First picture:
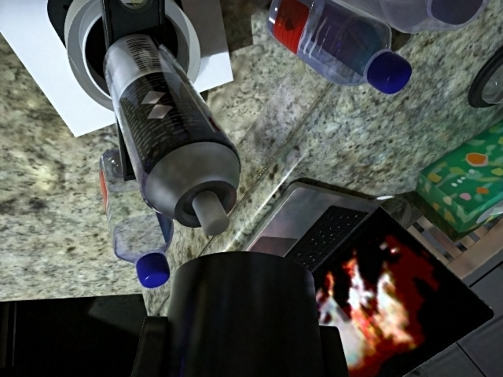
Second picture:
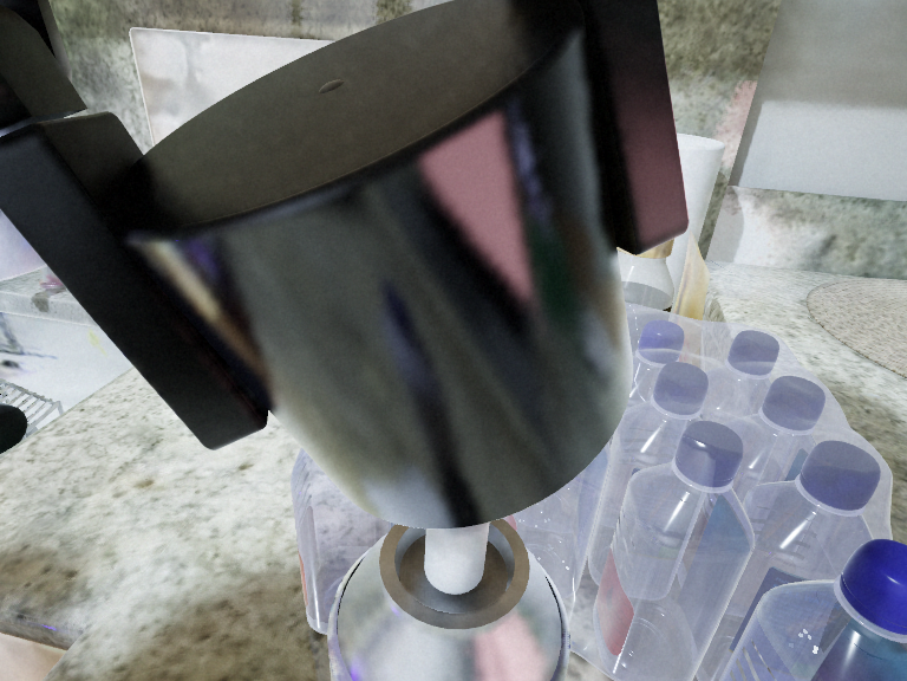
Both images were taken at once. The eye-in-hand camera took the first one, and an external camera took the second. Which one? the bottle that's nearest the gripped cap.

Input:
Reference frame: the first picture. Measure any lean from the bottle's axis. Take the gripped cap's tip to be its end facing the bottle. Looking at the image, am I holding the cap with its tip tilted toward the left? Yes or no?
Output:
No
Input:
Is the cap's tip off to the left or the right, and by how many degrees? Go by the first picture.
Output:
The right, 26.0°
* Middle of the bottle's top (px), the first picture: (217, 228)
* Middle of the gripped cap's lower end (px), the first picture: (243, 284)
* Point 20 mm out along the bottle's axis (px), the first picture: (236, 266)
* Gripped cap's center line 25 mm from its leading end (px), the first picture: (241, 359)
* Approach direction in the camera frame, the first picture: [-0.42, -0.66, 0.62]
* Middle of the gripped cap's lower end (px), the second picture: (465, 377)
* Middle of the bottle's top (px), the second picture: (458, 506)
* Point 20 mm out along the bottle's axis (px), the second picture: (465, 419)
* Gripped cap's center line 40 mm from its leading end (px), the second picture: (358, 144)
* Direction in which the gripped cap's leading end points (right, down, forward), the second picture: [0.32, 0.70, 0.64]
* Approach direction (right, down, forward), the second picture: [-0.05, 0.88, 0.47]
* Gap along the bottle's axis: 0.0283 m
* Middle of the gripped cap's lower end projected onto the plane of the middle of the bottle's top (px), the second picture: (455, 505)
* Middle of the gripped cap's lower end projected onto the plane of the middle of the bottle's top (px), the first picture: (216, 227)
